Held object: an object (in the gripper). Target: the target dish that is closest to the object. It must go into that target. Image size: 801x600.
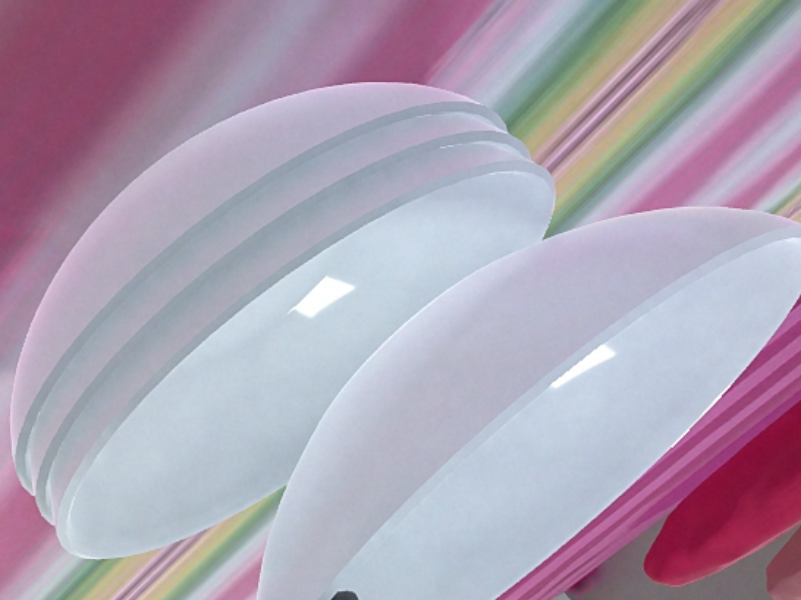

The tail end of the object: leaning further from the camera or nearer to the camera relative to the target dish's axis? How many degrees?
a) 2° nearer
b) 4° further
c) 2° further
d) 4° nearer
d
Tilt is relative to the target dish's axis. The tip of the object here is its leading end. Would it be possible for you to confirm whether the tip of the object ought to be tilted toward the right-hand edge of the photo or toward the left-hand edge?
It ought to be tilted toward the right-hand edge.
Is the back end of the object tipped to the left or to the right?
right
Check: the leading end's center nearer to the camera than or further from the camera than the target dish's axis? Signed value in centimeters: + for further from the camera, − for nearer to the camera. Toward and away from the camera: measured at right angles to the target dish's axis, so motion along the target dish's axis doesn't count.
-1.13
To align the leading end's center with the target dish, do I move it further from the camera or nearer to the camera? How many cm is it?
further, 1.13 cm
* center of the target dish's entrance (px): (316,380)
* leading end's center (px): (436,371)
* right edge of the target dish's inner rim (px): (545,201)
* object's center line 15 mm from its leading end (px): (520,463)
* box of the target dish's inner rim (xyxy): [74, 175, 545, 550]
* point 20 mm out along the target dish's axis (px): (408,500)
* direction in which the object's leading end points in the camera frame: [-0.59, -0.72, 0.36]
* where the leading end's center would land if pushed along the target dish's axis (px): (378,299)
